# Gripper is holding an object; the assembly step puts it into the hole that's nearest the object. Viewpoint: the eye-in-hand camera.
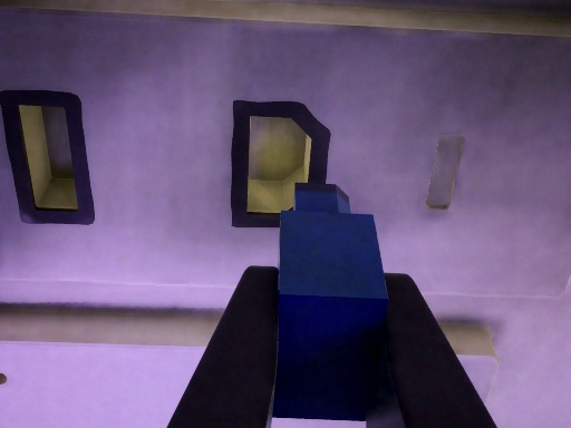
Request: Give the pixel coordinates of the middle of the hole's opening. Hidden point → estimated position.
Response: x=278, y=169
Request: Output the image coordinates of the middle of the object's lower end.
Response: x=317, y=229
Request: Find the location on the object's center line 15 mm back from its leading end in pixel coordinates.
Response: x=321, y=296
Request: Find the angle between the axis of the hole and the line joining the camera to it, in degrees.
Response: 29.8
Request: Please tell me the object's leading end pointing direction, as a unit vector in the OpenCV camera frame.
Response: [0.01, -0.57, 0.82]
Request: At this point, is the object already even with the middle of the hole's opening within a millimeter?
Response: no
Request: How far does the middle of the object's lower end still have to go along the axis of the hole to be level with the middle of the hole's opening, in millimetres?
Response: 12.8 mm
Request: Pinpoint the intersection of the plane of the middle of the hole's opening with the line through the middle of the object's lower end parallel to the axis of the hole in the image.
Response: x=313, y=185
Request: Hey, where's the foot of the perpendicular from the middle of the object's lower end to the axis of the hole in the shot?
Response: x=279, y=212
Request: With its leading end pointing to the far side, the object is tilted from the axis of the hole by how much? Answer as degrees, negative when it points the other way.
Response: -1.0
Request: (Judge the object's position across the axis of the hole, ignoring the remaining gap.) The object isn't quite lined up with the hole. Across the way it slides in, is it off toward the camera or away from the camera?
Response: away
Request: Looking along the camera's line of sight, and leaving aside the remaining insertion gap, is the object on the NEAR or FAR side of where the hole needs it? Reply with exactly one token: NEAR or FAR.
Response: FAR
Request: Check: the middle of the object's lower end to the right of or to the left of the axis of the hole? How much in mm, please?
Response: 5.5 mm right
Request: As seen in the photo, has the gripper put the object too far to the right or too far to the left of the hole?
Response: It has put it too far to the right.
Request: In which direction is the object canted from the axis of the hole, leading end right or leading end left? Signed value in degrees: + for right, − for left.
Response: 1.4
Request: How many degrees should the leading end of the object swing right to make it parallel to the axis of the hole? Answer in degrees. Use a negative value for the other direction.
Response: -1.4
